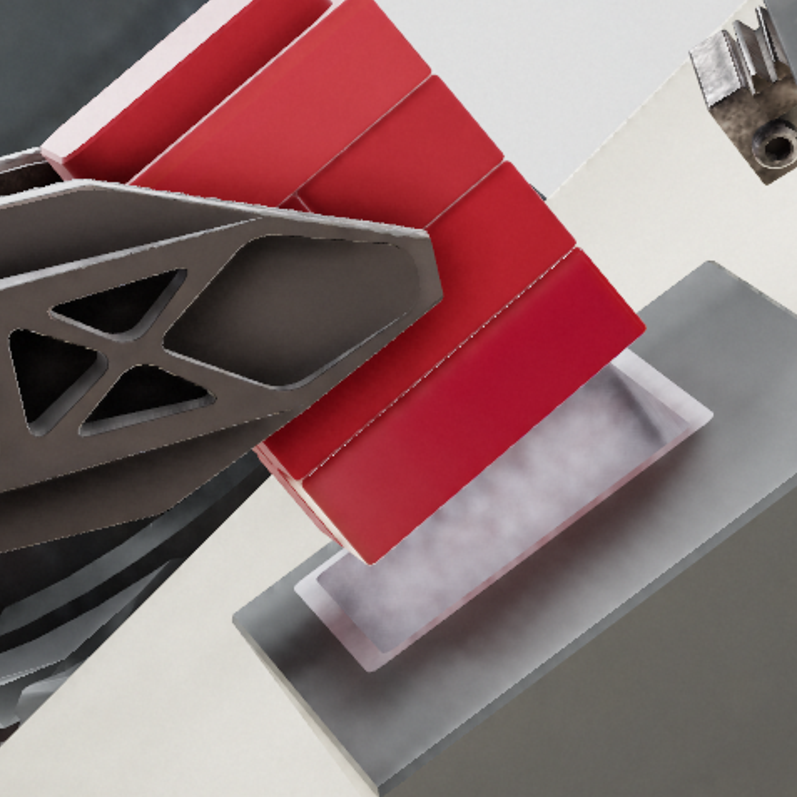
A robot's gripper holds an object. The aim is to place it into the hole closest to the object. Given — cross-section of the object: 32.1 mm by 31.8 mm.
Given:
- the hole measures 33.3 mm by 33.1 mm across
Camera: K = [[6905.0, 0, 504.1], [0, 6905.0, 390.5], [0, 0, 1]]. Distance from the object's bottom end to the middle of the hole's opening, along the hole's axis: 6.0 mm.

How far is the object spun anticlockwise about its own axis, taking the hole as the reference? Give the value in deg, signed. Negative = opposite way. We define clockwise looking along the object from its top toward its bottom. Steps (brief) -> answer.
Across its bottom, its midline runs from (345, 550) to (618, 316)
Matched to the hole, that would run from (344, 550) to (618, 316)
So it's rolled about 1° anticlockwise
=> 1
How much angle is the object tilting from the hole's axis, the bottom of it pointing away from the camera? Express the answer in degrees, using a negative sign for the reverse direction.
-6
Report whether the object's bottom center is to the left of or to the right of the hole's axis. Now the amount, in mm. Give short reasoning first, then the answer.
Bottom at (481, 433), hole at (498, 503)
Gap along the axis ≈ 6.0 mm
Pushed straight in, it lands at (520, 486)
Its miss has a component of 27.4 px to the right
Scale that way ≈ 11.37 px/mm
Offset = 27.4 / 11.37 = 2.4 mm
=> Right, 2.4 mm
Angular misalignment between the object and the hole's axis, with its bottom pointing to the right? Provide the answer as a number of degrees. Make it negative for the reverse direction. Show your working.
Bottom at (481, 433)
30 mm back along its center line: (263, 172)
If it were straight, that would be at (286, 162)
The difference has a component of 24.6 px to the left
At about 11.52 px/mm, that's 24.6 / 11.52 = 2.1 mm
Its top leans asin(2.1 / 30) = 4° that way, so its bottom points to the right
=> 4
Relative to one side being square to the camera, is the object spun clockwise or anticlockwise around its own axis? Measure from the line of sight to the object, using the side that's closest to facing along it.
Anticlockwise
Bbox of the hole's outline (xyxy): [313, 359, 692, 655]
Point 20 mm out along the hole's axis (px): (369, 324)
